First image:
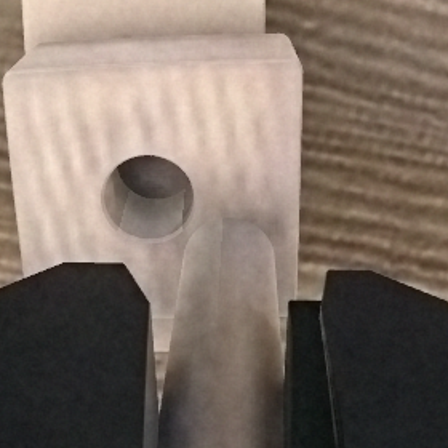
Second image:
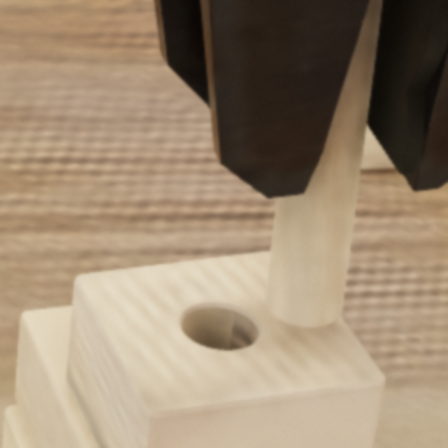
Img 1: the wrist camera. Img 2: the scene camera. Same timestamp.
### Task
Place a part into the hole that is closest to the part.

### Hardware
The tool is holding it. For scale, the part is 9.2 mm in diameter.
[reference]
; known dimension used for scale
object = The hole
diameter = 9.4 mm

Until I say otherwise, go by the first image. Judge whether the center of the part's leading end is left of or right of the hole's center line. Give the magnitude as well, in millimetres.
right, 8.9 mm
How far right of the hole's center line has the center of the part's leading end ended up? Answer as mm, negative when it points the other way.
8.9
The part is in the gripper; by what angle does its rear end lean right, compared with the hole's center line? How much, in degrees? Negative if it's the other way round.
-2
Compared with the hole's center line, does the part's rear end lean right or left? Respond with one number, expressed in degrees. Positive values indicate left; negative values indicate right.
2
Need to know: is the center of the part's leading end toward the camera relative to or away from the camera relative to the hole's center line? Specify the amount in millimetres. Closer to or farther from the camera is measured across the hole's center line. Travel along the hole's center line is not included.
away, 3.7 mm
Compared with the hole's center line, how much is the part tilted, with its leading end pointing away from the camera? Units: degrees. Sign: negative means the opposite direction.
0
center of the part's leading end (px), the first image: (229, 258)
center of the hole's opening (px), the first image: (148, 200)
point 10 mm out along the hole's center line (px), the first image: (139, 239)
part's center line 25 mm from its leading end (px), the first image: (223, 396)
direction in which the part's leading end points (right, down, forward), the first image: [-0.02, -0.44, 0.90]
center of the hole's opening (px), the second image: (220, 323)
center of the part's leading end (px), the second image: (303, 307)
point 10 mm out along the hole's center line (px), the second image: (229, 255)
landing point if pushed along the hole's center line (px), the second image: (298, 337)
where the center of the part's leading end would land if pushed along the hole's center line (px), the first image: (228, 240)
